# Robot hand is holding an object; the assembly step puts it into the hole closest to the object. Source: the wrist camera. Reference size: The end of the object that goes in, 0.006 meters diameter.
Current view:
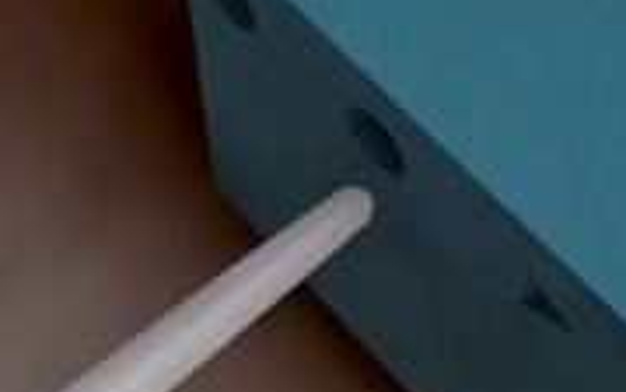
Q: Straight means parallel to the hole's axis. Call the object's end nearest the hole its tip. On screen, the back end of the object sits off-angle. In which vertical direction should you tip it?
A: Up
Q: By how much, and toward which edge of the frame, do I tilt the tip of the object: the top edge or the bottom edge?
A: 2° toward the bottom edge
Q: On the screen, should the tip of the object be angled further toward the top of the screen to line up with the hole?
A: No
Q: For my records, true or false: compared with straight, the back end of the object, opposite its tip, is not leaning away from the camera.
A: True
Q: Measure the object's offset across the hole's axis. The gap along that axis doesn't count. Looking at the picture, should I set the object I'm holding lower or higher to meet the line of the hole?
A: higher
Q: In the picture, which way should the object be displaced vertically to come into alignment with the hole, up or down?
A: Up
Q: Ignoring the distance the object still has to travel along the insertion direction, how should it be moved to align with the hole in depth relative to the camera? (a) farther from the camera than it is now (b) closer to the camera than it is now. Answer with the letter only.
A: b
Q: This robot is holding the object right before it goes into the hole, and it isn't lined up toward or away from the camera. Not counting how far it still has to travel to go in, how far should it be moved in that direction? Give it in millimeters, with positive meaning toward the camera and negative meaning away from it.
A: +5.6 mm
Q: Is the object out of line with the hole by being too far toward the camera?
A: No
